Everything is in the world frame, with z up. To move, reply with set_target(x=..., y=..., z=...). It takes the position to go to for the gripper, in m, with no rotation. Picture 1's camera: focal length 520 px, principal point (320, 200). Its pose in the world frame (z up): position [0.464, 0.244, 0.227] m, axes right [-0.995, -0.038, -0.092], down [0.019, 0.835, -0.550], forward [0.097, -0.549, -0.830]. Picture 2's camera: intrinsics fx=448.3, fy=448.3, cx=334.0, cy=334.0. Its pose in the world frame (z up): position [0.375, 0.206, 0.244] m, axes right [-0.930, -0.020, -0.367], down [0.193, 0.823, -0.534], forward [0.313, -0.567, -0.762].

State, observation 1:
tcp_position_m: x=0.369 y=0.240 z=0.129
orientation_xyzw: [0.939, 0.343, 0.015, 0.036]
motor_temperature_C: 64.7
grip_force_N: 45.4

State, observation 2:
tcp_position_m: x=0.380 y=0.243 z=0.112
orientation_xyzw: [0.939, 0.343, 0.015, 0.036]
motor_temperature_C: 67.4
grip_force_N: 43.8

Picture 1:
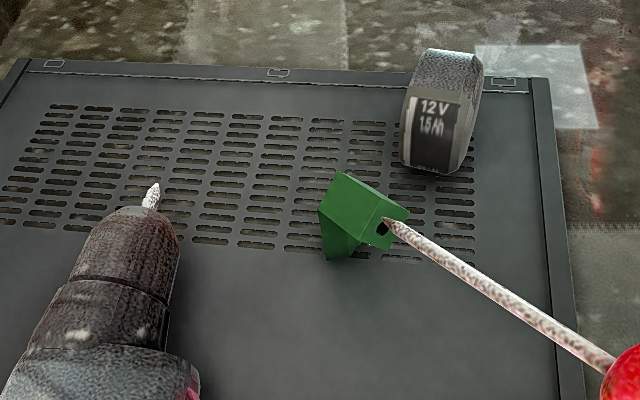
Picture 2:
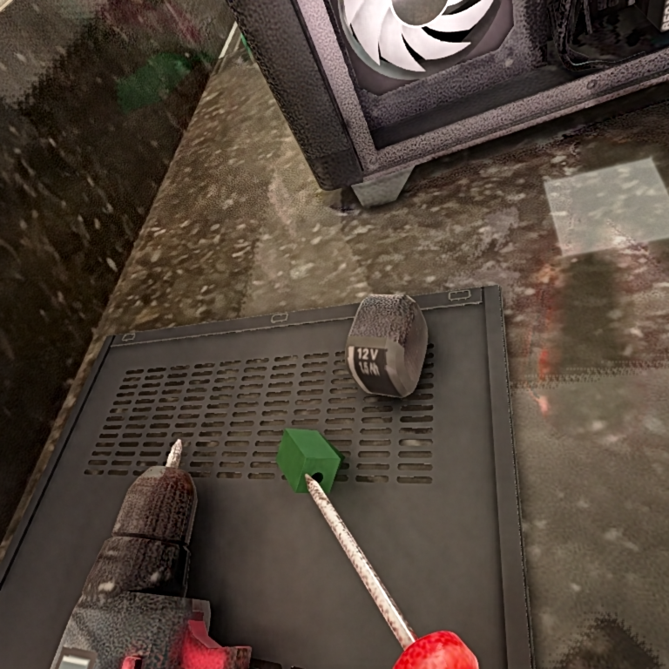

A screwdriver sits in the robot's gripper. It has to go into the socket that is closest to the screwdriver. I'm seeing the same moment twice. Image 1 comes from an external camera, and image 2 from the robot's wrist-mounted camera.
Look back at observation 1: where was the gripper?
x=0.369 y=0.240 z=0.129
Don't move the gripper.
set_target(x=0.380, y=0.243, z=0.112)
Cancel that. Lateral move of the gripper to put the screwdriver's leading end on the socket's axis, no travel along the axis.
set_target(x=0.377, y=0.245, z=0.103)
